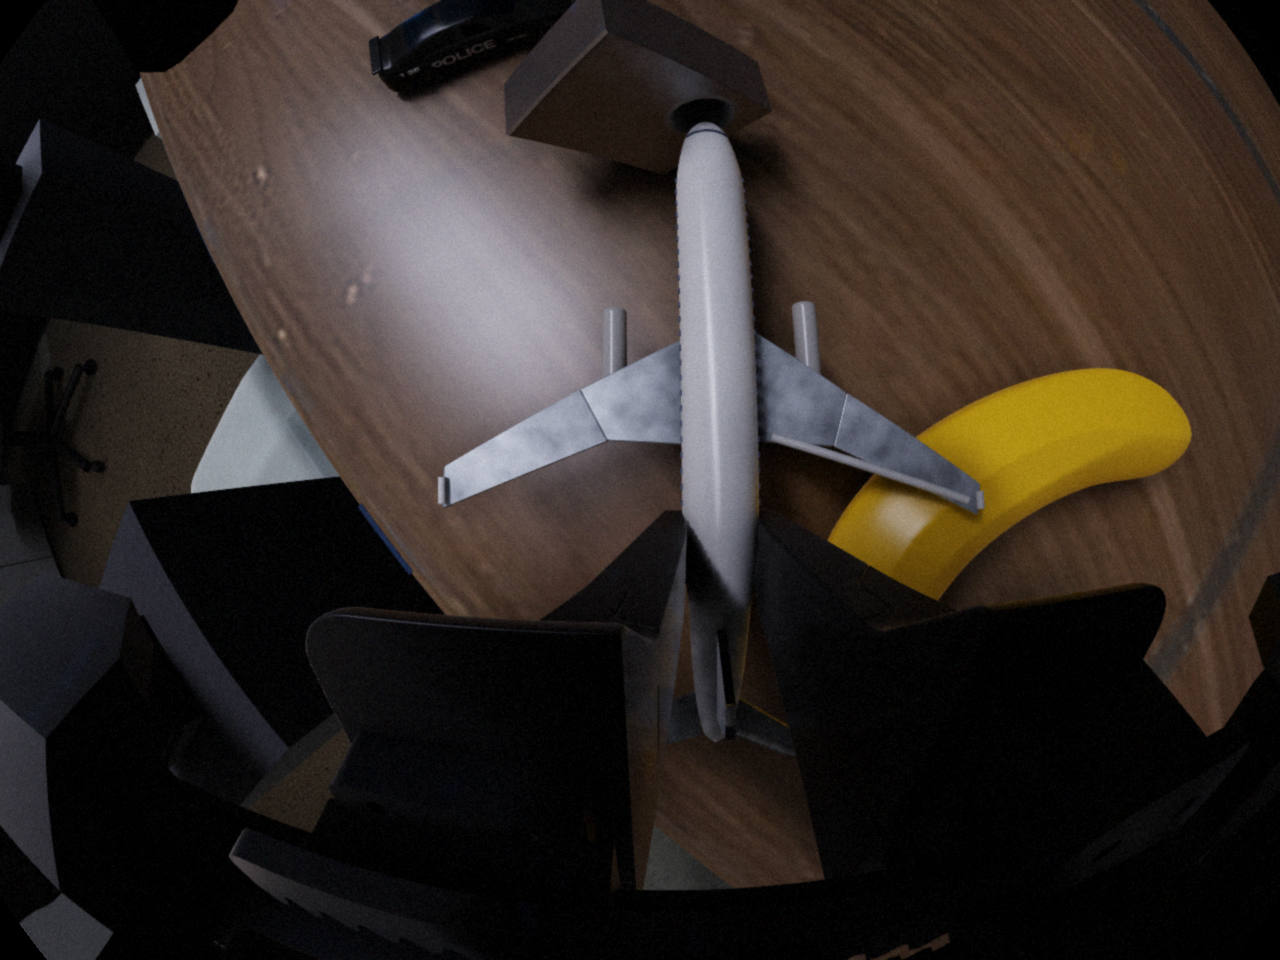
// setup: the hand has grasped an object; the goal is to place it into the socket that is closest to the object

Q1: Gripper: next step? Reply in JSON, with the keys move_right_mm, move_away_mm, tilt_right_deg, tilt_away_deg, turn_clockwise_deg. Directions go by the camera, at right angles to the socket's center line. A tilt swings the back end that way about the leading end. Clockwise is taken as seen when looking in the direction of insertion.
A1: {"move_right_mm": -0.2, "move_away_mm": -0.1, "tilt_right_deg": 5, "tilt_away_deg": 6, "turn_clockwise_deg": 0}
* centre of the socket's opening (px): (702, 117)
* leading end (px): (705, 125)
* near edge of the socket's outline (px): (698, 99)
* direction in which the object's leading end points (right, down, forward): [-0.01, -1.00, 0.02]
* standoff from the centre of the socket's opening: 2.6 mm
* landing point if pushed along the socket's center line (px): (703, 117)
